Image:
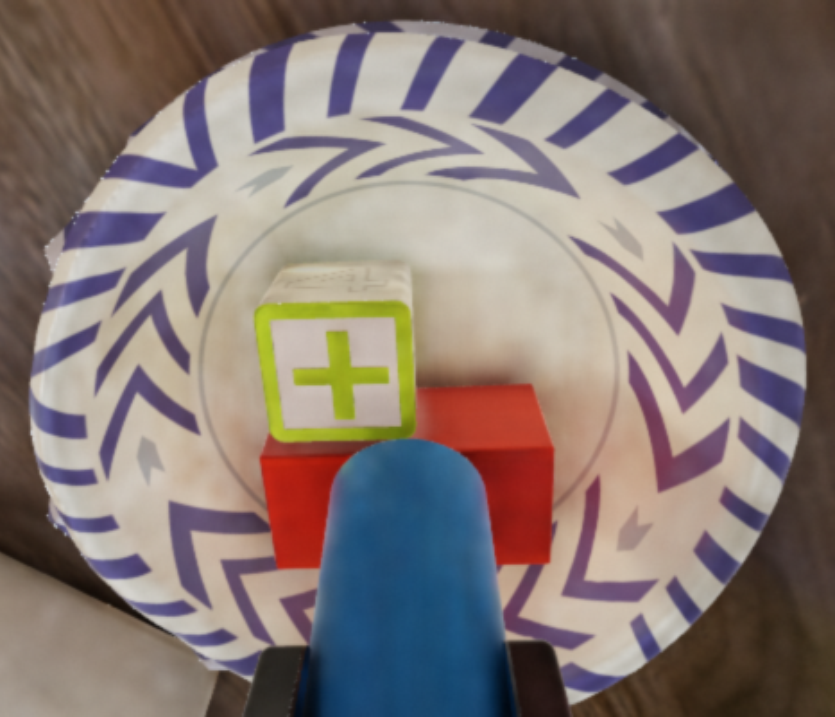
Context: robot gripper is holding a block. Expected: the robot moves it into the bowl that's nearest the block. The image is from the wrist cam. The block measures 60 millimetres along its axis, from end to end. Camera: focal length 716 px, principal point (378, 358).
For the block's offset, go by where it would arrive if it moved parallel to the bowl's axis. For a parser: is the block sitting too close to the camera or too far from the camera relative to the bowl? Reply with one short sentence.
It is too far from the camera.
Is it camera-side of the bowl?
No.
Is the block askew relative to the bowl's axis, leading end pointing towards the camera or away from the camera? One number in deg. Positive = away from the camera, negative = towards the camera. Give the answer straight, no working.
-7.8
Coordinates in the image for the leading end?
(407, 499)
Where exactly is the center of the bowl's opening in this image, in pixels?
(411, 454)
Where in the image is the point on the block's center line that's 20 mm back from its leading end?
(408, 581)
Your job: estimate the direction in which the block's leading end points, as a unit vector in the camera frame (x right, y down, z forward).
[0.03, -0.52, 0.86]
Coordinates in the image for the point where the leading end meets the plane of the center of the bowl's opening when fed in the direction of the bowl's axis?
(408, 479)
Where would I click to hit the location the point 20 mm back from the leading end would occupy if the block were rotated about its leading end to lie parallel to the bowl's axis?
(406, 569)
